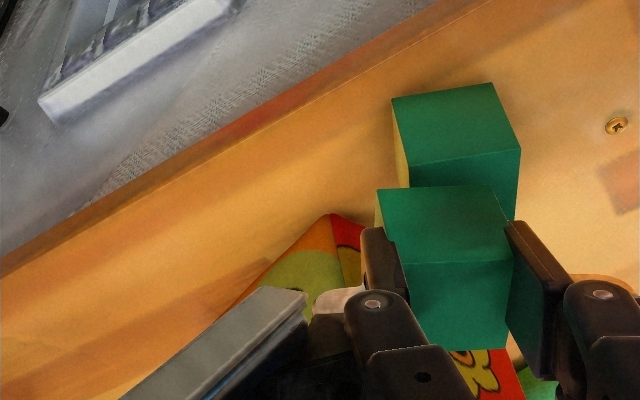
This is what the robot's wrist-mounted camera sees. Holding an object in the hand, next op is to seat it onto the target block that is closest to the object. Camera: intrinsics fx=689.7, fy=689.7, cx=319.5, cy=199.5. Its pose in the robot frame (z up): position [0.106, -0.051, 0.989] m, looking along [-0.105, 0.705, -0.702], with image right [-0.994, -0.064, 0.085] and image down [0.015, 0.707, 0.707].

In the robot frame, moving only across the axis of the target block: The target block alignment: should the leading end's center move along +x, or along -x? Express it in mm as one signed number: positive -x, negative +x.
11

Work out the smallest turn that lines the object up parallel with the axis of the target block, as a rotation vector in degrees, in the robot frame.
[-9, -2, 0]

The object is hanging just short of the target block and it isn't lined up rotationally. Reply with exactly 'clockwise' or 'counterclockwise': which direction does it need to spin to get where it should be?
counterclockwise

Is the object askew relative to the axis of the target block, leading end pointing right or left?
left

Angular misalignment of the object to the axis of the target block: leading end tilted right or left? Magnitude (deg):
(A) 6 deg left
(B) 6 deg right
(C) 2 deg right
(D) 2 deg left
D

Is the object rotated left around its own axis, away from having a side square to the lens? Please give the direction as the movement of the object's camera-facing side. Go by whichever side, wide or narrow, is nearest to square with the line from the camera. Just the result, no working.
no

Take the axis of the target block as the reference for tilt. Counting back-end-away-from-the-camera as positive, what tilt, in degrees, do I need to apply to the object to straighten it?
9 degrees

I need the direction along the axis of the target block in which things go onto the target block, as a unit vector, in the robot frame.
[0.00, 0.00, -1.00]

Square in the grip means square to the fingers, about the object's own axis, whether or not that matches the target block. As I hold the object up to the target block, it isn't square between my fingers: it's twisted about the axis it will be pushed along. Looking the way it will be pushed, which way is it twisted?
Clockwise

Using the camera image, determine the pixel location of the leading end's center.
x=428, y=231

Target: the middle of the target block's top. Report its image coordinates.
x=464, y=197

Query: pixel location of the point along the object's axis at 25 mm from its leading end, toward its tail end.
x=448, y=297

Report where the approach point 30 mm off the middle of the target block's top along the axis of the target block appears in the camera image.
x=493, y=285

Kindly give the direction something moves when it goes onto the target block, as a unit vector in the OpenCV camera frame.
[-0.08, -0.71, 0.70]

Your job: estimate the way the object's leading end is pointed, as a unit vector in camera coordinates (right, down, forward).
[-0.07, -0.58, 0.81]

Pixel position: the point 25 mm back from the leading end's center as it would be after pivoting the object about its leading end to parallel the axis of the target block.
x=448, y=308

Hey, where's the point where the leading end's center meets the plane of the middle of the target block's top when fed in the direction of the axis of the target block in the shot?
x=422, y=208
